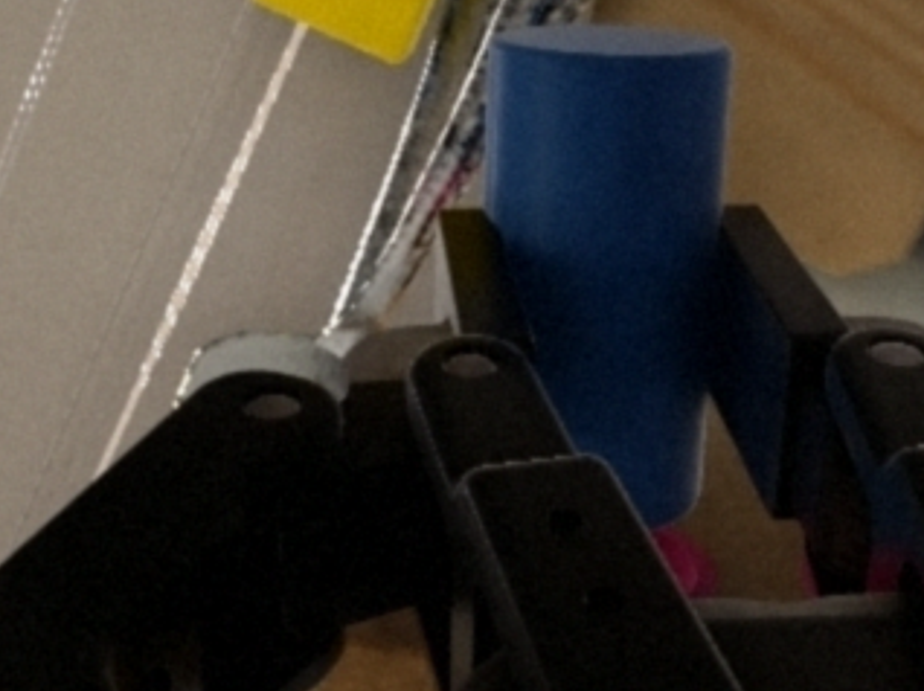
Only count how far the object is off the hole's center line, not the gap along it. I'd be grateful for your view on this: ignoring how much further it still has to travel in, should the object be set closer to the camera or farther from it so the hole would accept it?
farther
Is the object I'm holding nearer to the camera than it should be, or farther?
It's nearer than it should be.
